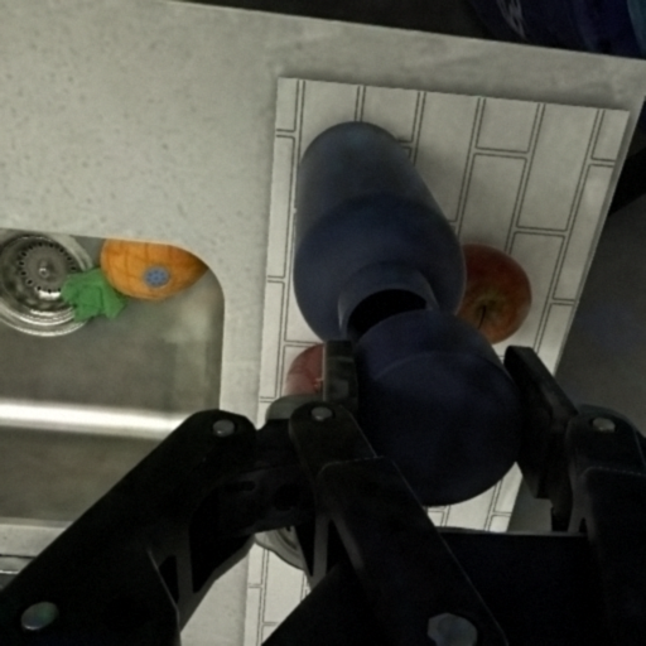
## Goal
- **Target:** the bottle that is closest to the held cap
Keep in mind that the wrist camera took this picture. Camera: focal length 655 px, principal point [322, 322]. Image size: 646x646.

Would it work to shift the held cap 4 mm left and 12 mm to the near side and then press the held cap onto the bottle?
No. That move goes the wrong way. Tilt the held cap's back end 6 degrees to the far side, pivoting on its leading end. Shift the held cap 4 mm left and 12 mm to the far side. Then push it straight on.
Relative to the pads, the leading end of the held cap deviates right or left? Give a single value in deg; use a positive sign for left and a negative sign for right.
0
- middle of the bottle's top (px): [392, 330]
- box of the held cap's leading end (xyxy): [342, 308, 498, 448]
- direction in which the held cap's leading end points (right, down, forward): [0.00, -0.36, 0.93]
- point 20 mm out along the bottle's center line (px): [399, 359]
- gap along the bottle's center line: 54 mm
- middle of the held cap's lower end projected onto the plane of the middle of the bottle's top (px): [396, 298]
